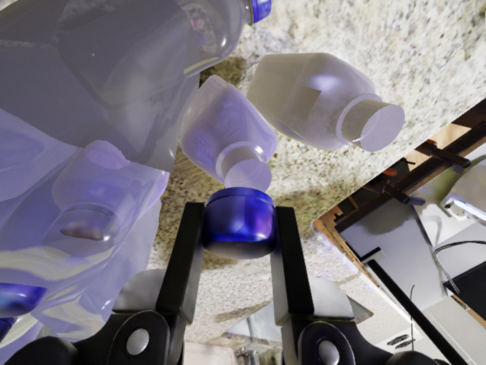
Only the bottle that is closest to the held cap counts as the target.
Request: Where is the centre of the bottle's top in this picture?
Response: [248, 181]
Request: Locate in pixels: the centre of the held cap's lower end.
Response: [240, 207]
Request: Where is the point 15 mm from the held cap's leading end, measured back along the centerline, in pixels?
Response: [239, 239]
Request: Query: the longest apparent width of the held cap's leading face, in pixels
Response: 69 px
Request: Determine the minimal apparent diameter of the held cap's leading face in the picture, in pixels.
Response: 36 px
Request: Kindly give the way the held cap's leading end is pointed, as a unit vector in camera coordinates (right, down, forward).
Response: [0.03, -0.78, 0.62]
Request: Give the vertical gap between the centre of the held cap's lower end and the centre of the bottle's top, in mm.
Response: 19 mm
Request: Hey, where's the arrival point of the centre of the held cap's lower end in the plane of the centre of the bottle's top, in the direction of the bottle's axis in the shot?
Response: [233, 184]
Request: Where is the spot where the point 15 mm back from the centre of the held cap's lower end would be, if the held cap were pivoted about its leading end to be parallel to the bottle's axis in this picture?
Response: [248, 232]
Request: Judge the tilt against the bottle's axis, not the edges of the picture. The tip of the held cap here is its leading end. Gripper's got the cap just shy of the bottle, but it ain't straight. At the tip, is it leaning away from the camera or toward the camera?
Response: Toward
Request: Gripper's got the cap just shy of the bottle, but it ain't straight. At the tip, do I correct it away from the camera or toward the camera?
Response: Away
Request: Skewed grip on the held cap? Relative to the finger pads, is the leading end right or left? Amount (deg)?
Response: 0 degrees
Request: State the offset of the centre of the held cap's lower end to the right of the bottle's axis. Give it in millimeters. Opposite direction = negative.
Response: -8
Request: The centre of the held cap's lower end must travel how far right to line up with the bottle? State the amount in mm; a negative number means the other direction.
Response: 8
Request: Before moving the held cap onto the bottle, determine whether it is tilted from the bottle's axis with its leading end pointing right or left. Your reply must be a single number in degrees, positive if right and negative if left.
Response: 18
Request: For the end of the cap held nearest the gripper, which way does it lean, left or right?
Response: left
